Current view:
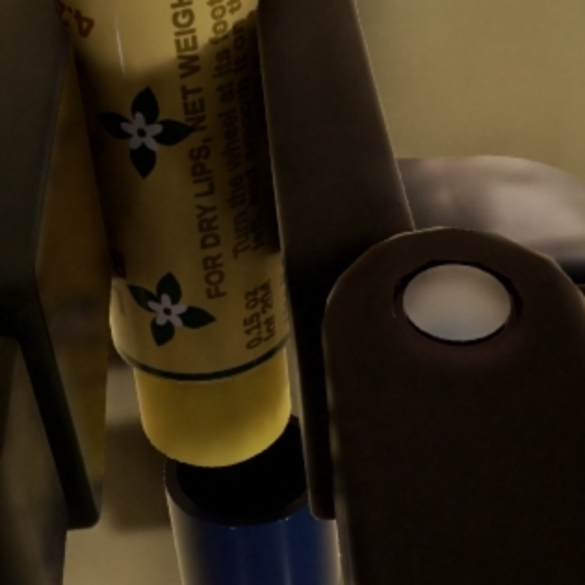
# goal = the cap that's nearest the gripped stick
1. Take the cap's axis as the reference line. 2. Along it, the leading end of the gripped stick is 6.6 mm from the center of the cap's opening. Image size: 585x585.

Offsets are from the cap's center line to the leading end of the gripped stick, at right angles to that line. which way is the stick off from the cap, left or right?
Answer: left

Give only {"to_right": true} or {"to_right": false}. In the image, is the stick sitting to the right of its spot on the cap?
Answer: {"to_right": false}

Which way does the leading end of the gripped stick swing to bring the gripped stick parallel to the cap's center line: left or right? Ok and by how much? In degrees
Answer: 1° right

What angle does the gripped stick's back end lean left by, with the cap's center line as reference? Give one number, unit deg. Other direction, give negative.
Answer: -1

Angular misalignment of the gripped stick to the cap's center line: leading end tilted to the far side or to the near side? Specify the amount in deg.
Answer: 4° to the far side

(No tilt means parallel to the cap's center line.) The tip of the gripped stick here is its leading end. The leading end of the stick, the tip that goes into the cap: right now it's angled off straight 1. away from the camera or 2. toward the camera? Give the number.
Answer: 1

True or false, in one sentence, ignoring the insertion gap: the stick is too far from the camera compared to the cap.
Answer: False, it is not too far from the camera.

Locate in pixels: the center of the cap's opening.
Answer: (246, 463)

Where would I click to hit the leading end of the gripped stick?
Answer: (217, 421)

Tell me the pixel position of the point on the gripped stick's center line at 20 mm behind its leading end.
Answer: (194, 239)

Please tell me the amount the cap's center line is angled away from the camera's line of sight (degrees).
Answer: 48

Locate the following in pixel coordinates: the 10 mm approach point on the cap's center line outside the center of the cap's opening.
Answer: (235, 376)

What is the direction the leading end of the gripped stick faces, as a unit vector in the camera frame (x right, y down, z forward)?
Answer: [0.11, 0.90, 0.43]

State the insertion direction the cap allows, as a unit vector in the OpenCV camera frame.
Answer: [0.12, 0.92, 0.37]

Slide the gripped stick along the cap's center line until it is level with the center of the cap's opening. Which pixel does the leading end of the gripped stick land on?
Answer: (225, 478)

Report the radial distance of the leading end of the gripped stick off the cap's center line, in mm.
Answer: 2.7
